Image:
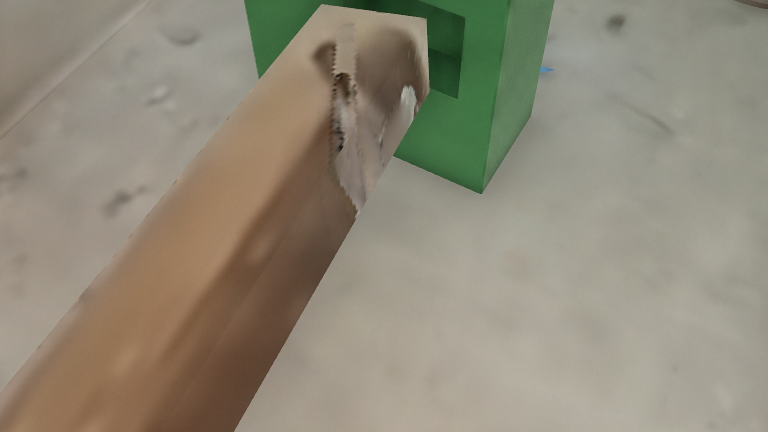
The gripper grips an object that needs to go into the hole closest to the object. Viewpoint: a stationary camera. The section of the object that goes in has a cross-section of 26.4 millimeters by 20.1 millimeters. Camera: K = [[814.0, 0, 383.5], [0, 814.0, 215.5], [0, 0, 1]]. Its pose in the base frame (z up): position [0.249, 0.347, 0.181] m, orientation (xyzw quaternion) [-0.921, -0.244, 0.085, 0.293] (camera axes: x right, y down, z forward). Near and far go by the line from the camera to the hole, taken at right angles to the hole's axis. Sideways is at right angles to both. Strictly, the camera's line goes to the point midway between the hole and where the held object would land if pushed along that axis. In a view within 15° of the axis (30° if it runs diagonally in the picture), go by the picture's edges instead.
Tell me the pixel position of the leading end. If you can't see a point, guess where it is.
[377, 47]

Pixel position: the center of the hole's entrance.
[401, 37]

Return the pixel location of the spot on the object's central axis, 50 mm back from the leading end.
[277, 182]

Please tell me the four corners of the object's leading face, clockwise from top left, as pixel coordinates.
[323, 2], [426, 18], [430, 91], [333, 73]

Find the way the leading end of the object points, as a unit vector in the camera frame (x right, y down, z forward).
[0.39, -0.67, 0.63]

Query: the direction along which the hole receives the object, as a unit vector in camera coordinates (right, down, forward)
[0.50, -0.71, 0.50]

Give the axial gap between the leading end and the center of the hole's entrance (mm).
5.5 mm

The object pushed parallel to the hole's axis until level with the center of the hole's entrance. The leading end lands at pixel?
[388, 33]

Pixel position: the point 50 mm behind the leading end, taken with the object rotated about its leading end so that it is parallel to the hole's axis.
[256, 193]

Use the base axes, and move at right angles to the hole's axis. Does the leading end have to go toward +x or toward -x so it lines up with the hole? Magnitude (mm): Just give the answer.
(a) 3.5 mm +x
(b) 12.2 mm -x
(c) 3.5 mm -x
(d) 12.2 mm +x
a

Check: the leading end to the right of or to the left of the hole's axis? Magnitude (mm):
Left, 2.9 mm

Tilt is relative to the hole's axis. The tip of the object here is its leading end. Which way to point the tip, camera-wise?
Toward the camera.

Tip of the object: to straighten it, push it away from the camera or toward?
Toward

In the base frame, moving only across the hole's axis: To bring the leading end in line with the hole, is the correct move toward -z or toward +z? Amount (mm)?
+z, 0.3 mm

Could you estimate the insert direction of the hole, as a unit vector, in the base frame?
[0.00, 1.00, 0.00]

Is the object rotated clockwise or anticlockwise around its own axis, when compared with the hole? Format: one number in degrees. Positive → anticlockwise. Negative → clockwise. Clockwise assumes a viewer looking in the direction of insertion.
8.1

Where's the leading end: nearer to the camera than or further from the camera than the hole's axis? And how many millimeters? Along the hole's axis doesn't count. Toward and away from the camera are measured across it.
Further, 2.0 mm

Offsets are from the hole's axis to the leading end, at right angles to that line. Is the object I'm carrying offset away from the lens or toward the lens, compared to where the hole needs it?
It's offset away from the lens.

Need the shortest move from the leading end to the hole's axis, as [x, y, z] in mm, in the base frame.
[3.5, 0.0, 0.3]

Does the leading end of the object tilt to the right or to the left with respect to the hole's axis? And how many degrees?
Left, 2.2°
